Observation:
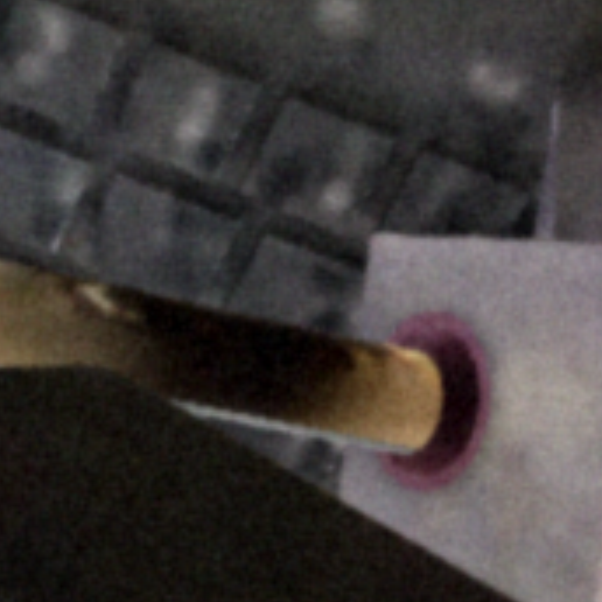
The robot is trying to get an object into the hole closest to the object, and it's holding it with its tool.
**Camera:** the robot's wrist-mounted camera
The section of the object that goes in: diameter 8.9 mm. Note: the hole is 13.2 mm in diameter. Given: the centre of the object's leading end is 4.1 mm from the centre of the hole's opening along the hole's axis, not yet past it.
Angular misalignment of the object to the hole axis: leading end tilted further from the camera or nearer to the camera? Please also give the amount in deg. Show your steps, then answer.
Leading end at [411, 403]
30 mm back along its center line: [107, 340]
If it were straight, that would be at [114, 365]
The difference has a component of 11.7 px further from the camera
At about 6.64 px/mm, that's 11.7 / 6.64 = 1.8 mm
Its tail end leans asin(1.8 / 30) = 3° that way, so its leading end points nearer to the camera
So: Nearer, 3 degrees

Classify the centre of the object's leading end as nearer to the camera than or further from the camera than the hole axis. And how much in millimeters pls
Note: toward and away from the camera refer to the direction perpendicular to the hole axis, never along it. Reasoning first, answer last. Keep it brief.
Leading end at [411, 403], hole at [427, 400]
Gap along the axis ≈ 4.1 mm
Pushed straight in, it lands at [448, 407]
Its miss has a component of 22.1 px nearer to the camera
Scale that way ≈ 7.72 px/mm
Offset = 22.1 / 7.72 = 2.9 mm
So: Nearer, 2.9 mm

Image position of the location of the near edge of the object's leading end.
[443, 407]

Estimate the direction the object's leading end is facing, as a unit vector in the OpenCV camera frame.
[0.91, 0.20, 0.36]
